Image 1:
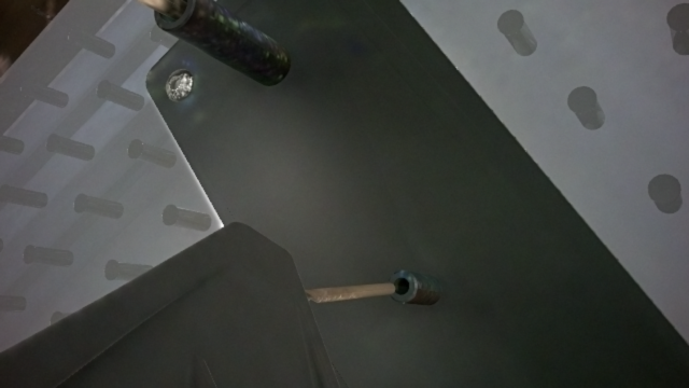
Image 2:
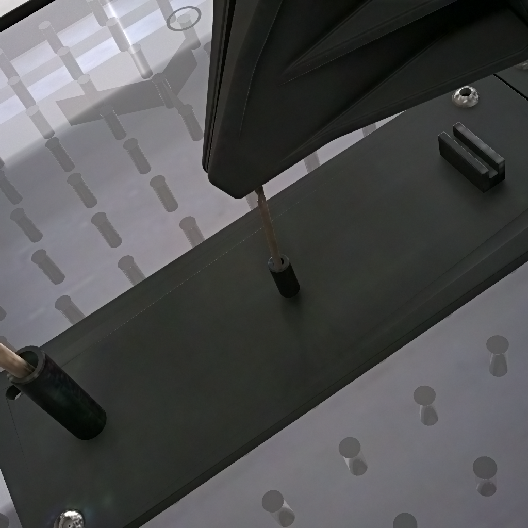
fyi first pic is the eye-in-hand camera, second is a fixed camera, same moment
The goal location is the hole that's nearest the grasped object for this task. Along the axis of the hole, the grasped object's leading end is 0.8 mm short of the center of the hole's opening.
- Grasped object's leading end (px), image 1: (390, 288)
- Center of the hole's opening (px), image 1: (401, 286)
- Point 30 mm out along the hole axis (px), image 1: (328, 275)
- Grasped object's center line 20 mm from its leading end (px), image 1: (344, 293)
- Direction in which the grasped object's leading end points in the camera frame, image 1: [0.45, 0.08, 0.89]
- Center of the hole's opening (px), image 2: (278, 262)
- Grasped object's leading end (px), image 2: (278, 266)
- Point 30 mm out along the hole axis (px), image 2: (250, 198)
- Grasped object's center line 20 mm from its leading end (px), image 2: (268, 224)
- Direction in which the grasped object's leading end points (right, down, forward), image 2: [0.16, 0.56, 0.81]
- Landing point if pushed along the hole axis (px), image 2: (279, 268)
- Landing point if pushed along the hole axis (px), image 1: (392, 288)
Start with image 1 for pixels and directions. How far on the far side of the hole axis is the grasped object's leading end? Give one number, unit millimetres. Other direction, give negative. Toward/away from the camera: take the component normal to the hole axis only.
2
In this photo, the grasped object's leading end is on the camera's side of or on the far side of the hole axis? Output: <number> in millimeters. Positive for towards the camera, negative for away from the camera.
-2
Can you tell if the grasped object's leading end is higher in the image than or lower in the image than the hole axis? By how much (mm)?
Lower, 1 mm
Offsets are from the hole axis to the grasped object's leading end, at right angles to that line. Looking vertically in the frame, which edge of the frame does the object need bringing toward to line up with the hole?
The top edge
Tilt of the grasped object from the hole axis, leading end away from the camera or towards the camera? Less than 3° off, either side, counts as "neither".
neither
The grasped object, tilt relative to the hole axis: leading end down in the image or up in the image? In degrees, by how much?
Up, 5°
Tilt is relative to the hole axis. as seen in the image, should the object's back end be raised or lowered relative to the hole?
it should be raised.
